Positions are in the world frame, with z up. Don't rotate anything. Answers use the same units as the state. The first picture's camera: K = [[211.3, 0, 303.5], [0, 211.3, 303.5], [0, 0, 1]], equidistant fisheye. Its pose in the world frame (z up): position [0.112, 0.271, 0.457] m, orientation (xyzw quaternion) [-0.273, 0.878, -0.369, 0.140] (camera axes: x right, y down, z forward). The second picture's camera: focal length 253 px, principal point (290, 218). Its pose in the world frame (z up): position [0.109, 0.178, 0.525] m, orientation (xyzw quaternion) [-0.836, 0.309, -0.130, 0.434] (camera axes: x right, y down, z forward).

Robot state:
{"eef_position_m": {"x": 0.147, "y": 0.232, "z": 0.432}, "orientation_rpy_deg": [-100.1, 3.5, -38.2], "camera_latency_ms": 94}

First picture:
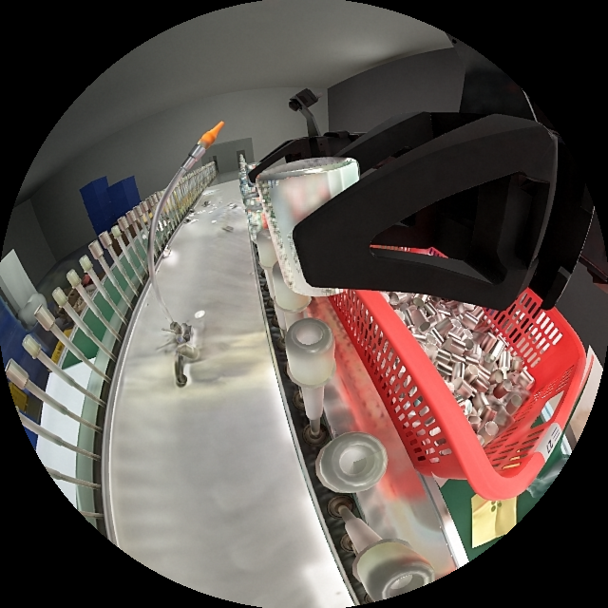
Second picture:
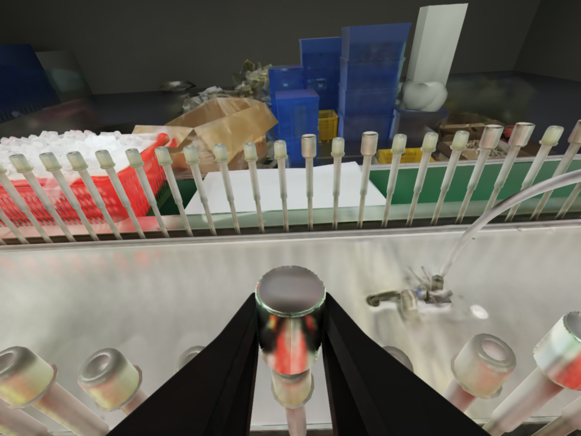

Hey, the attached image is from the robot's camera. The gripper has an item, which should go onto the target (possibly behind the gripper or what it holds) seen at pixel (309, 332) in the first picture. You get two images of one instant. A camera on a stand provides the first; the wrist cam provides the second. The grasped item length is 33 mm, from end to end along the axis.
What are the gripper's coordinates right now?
{"x": 0.147, "y": 0.232, "z": 0.432}
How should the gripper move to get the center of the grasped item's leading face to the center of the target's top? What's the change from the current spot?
{"x": 0.003, "y": 0.005, "z": -0.027}
